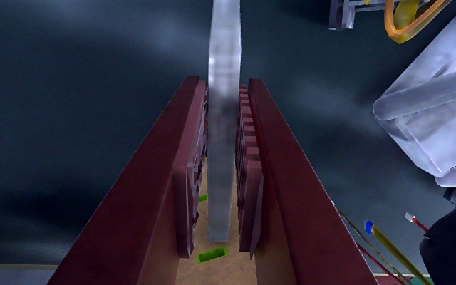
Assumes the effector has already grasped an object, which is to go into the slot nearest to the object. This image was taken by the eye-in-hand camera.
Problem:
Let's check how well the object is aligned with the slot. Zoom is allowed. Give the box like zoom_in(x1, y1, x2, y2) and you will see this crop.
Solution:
zoom_in(150, 185, 250, 285)
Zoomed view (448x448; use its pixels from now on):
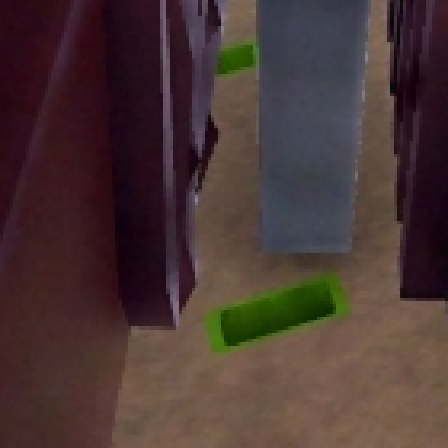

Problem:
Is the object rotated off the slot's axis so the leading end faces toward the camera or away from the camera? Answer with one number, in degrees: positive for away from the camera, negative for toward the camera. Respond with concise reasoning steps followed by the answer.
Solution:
Leading end at (305, 242)
20 mm back along its center line: (312, 86)
If it were straight, that would be at (277, 84)
The difference has a component of 7.6 px toward the camera
At about 8.42 px/mm, that's 7.6 / 8.42 = 0.9 mm
Its back end leans asin(0.9 / 20) = 3° that way, so its leading end points away from the camera
Final answer: +3

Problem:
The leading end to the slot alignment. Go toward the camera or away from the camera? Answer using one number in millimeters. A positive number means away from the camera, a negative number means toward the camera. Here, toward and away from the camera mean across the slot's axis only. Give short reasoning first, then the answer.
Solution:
Leading end at (305, 242), slot at (277, 312)
Gap along the axis ≈ 1.5 mm
Pushed straight in, it lands at (307, 253)
Its miss has a component of 50.8 px away from the camera
Scale that way ≈ 9.29 px/mm
Offset = 50.8 / 9.29 = 5.5 mm
Final answer: -5.5

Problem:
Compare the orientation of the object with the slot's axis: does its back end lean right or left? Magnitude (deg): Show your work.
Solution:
Leading end at (305, 242)
20 mm back along its center line: (312, 86)
If it were straight, that would be at (277, 84)
The difference has a component of 33.6 px right
At about 11.97 px/mm, that's 33.6 / 11.97 = 2.8 mm
Its back end leans asin(2.8 / 20) = 8° that way, so its leading end points left
Final answer: right, 8 deg

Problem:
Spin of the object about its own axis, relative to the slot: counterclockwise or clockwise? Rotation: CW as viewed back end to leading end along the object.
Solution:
clockwise

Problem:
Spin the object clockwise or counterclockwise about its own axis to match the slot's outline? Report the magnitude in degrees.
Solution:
counterclockwise, 15 deg

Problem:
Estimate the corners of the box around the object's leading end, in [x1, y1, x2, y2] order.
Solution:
[259, 233, 351, 252]

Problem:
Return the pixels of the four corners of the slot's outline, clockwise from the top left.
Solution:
(217, 312), (326, 278), (337, 312), (225, 348)

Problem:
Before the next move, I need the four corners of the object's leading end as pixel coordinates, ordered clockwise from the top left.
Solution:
(260, 233), (350, 234), (351, 252), (259, 251)

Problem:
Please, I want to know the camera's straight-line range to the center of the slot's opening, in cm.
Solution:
11.2 cm

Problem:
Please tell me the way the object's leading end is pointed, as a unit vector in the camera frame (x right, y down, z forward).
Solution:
[-0.05, 0.85, 0.52]

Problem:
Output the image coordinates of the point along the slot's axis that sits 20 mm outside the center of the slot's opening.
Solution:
(245, 154)
